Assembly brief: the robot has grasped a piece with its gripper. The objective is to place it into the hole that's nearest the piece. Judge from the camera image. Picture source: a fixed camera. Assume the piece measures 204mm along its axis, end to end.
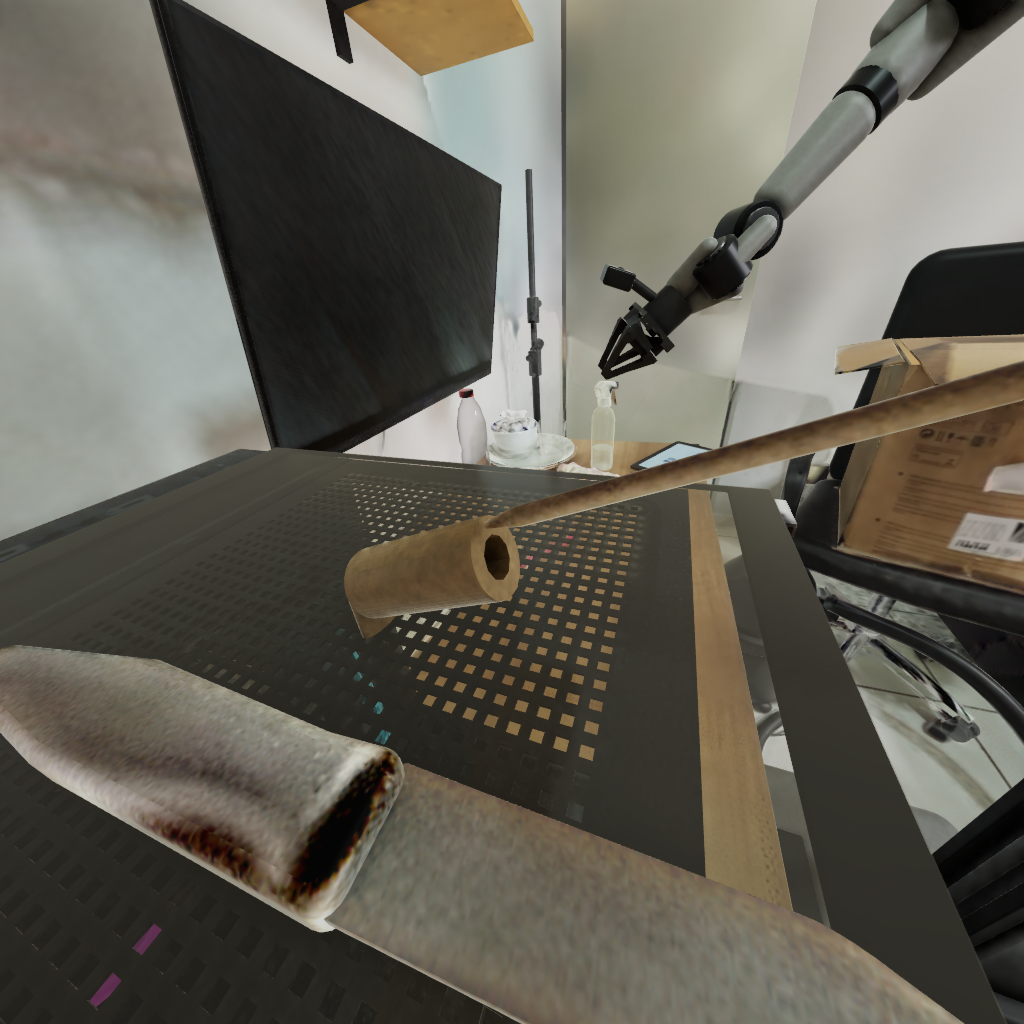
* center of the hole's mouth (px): (497, 556)
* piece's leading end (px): (486, 525)
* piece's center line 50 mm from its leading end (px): (770, 450)
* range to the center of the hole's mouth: 8.3 cm
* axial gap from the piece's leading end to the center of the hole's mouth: 1.7 mm
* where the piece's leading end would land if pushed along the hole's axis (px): (479, 526)
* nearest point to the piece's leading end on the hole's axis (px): (503, 555)
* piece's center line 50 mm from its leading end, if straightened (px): (769, 451)
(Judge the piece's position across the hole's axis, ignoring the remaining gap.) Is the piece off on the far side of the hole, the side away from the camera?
No
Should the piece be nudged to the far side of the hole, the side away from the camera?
Yes
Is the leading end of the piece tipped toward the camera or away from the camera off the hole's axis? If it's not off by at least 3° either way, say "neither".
neither
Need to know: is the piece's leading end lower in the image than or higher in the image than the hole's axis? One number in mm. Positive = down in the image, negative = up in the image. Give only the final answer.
-7.1
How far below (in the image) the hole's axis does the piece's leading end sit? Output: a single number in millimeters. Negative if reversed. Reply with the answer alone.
-7.1
